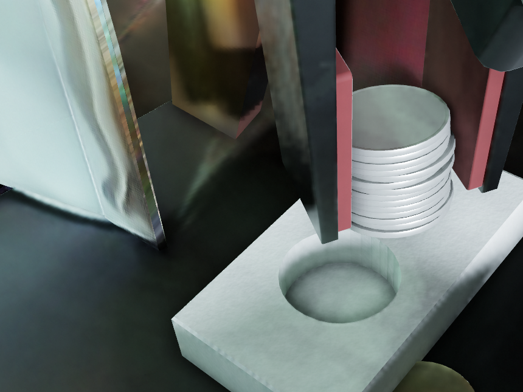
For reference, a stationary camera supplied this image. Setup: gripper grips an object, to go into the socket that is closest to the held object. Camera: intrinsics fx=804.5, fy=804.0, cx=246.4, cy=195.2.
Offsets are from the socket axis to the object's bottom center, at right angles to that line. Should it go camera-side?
Yes.

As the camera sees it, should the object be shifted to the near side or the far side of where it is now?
the near side

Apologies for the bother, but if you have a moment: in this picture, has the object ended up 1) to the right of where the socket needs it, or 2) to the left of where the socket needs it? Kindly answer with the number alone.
1

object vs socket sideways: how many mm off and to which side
11.7 mm, right

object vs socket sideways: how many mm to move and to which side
11.7 mm, left

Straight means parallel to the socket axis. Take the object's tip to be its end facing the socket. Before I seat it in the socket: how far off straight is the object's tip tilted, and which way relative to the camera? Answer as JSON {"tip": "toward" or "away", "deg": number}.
{"tip": "toward", "deg": 9}

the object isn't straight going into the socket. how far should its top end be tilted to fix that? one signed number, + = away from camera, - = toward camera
-9°

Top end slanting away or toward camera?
away

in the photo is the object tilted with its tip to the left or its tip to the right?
right
